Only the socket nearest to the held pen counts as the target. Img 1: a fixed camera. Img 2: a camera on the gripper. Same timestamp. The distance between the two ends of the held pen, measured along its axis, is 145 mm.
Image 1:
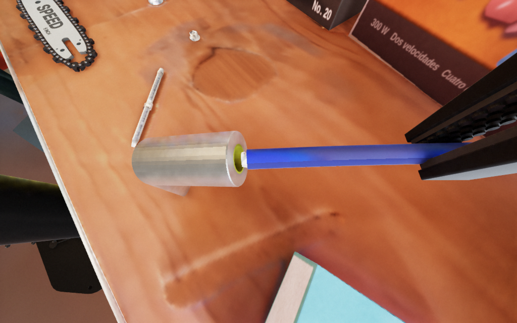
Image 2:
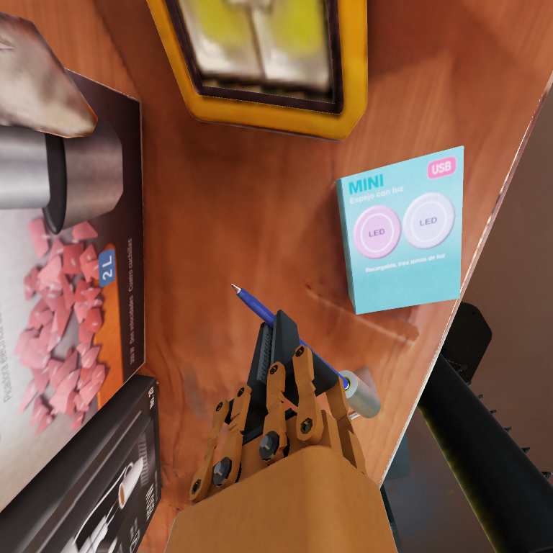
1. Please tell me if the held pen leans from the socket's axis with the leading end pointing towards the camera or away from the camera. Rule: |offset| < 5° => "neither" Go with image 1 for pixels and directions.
Towards
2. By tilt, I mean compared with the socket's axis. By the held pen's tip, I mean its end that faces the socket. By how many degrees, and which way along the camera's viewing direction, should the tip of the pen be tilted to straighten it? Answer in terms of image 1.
14° away from the camera
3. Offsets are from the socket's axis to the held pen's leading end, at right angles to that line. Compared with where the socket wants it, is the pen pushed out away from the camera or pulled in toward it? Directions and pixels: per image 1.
Pulled in
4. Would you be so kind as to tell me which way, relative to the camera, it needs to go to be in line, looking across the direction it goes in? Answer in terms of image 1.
Away from the camera
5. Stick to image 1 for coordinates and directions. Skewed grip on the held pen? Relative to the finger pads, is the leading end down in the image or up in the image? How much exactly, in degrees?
Down, 2°
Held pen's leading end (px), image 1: [241, 159]
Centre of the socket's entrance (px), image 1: [239, 158]
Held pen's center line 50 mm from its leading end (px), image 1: [350, 156]
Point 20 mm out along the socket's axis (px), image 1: [279, 157]
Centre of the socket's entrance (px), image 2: [343, 383]
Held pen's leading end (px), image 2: [346, 386]
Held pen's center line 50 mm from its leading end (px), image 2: [310, 354]
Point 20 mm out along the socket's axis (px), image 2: [333, 375]
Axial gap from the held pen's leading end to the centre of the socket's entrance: 3.4 mm
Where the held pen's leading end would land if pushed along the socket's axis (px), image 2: [347, 387]
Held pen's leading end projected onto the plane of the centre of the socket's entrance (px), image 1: [235, 159]
